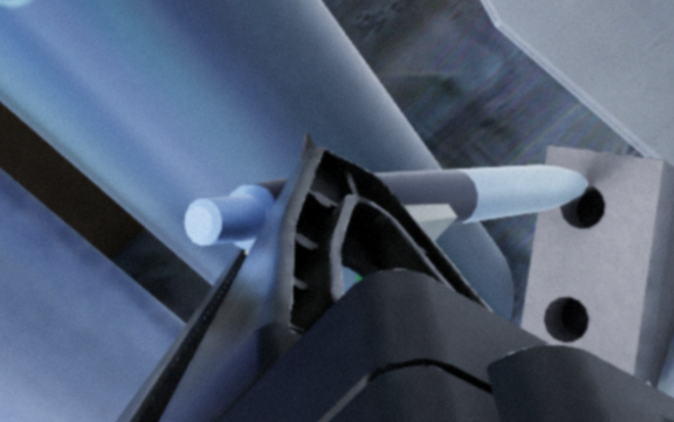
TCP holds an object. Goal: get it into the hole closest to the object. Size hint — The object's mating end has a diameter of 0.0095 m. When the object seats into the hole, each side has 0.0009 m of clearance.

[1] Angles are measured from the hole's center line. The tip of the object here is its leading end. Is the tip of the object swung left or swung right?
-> It's swung right.

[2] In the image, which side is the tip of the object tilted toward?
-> Right

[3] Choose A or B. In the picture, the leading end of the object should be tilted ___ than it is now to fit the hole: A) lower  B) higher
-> A

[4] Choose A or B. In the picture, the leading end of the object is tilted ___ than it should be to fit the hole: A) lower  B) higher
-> B

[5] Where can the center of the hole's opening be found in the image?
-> (582, 206)

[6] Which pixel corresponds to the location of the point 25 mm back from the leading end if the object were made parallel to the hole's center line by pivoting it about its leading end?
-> (562, 175)

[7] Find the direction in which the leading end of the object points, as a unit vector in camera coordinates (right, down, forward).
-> [0.43, 0.02, 0.90]

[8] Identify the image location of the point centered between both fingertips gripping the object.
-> (312, 210)

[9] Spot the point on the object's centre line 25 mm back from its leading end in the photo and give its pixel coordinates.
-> (546, 187)

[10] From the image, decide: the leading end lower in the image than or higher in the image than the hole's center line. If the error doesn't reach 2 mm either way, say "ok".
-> Higher

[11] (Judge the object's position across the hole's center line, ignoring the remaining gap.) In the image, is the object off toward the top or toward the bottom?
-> Top

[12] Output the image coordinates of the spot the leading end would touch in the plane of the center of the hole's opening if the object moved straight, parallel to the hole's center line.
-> (583, 183)

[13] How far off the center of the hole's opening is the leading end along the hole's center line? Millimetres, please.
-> Unclear from nearly end-on: about 0 to 14 mm. A look from the side would help.
